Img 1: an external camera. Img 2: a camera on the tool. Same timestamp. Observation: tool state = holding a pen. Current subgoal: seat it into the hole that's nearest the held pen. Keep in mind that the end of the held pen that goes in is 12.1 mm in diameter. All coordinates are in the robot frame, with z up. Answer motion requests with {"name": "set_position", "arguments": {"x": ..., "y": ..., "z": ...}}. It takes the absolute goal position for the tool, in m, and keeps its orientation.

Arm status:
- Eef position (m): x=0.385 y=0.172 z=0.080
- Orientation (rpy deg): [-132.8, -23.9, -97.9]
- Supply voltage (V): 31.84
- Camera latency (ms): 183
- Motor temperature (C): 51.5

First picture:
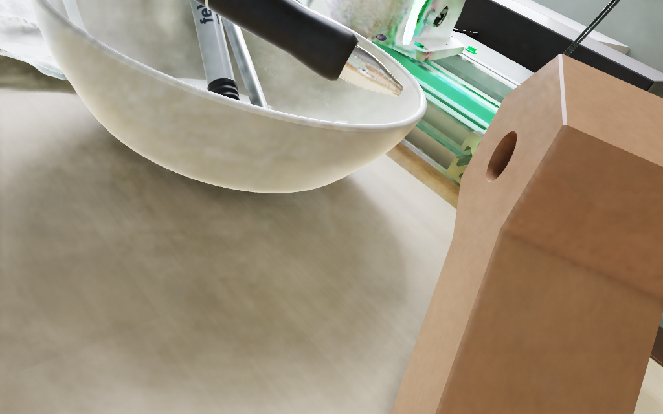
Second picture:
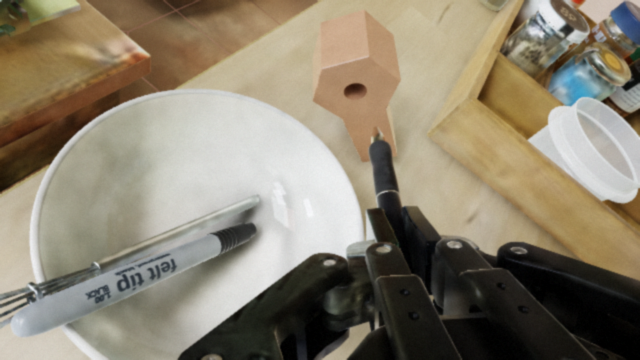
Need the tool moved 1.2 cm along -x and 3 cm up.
{"name": "set_position", "arguments": {"x": 0.373, "y": 0.172, "z": 0.110}}
